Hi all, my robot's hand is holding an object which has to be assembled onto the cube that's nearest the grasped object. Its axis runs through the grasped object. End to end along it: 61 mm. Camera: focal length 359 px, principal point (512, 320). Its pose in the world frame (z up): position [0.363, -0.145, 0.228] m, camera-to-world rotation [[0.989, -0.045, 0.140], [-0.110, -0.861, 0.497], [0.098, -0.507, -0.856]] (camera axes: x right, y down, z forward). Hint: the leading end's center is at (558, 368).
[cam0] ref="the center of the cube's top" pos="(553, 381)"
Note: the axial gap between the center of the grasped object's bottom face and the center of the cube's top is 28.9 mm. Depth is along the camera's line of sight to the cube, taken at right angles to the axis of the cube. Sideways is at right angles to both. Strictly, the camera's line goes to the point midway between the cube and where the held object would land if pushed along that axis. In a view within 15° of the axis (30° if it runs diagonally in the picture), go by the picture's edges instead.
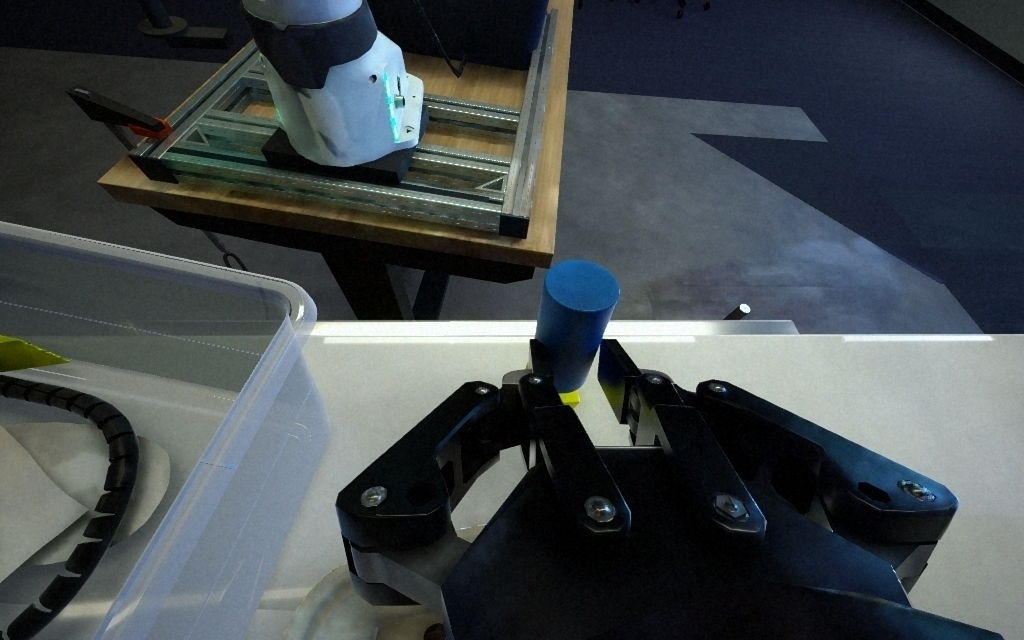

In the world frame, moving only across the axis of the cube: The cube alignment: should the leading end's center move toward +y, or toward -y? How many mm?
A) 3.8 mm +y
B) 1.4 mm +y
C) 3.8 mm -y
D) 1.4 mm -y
A

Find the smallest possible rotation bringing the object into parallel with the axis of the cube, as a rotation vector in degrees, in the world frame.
[10, 1, 0]

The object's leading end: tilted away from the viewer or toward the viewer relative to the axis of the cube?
toward

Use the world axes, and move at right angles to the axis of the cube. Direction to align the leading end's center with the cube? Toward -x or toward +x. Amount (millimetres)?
3.6 mm +x

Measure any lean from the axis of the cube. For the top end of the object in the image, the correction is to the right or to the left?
right

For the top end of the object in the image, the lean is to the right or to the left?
left

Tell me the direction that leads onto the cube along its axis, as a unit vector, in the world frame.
[0.00, 0.00, -1.00]

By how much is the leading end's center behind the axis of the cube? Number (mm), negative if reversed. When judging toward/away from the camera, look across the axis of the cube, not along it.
-5.2

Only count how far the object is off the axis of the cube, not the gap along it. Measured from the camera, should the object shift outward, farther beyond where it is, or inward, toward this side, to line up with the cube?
Outward

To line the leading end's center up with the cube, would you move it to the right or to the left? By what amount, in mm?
0.7 mm right

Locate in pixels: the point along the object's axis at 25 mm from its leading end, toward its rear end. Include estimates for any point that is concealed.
(567, 339)

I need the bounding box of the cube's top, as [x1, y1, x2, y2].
[526, 358, 580, 406]

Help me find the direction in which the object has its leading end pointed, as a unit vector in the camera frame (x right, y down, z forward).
[-0.07, 0.65, 0.76]

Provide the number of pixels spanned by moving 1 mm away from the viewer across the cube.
1.5

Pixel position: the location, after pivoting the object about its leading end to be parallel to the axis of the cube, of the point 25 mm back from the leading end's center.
(569, 347)

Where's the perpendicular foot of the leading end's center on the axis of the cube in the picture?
(564, 361)

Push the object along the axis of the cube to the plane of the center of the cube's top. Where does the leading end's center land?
(548, 387)

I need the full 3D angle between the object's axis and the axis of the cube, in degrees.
10
